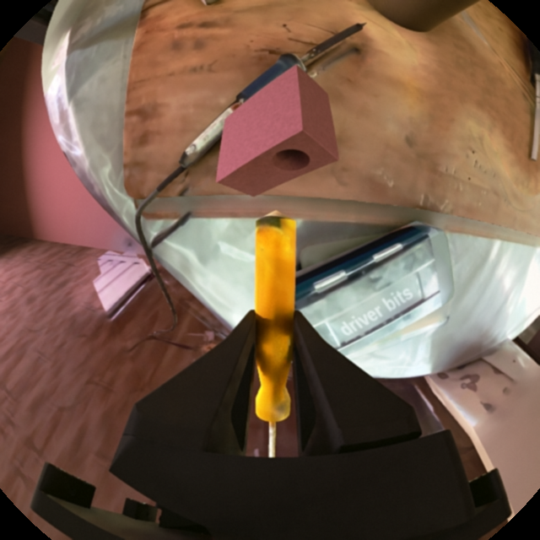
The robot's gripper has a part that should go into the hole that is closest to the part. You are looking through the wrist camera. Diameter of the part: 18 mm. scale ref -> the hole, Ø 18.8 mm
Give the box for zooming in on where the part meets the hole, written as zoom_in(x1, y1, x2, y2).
zoom_in(110, 90, 410, 390)
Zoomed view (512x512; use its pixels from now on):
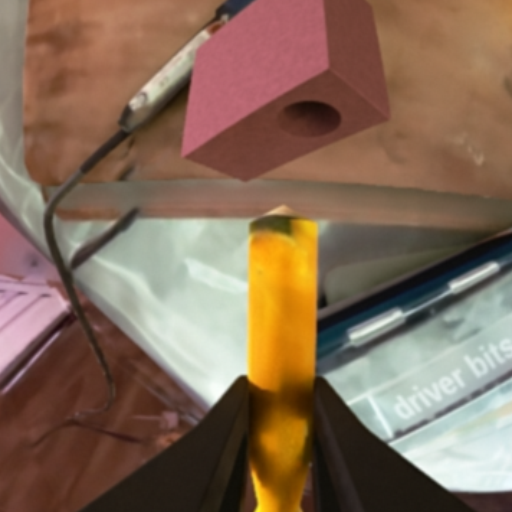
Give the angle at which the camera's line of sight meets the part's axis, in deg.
79 degrees
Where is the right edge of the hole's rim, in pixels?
(341, 120)
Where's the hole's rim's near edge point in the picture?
(309, 100)
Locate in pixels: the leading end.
(283, 204)
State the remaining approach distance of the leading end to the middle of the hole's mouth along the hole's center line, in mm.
28 mm
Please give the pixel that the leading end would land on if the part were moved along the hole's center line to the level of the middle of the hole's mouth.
(283, 120)
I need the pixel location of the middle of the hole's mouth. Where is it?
(309, 120)
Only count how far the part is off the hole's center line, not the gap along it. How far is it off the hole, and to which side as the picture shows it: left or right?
7 mm to the left
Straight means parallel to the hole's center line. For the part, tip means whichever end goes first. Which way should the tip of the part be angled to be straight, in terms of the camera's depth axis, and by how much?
Away from the camera, 13°
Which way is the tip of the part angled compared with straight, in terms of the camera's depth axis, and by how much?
Toward the camera, 13°
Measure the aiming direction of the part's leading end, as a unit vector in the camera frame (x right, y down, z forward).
[0.01, -1.00, -0.07]
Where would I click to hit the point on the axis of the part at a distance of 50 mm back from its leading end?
(281, 391)
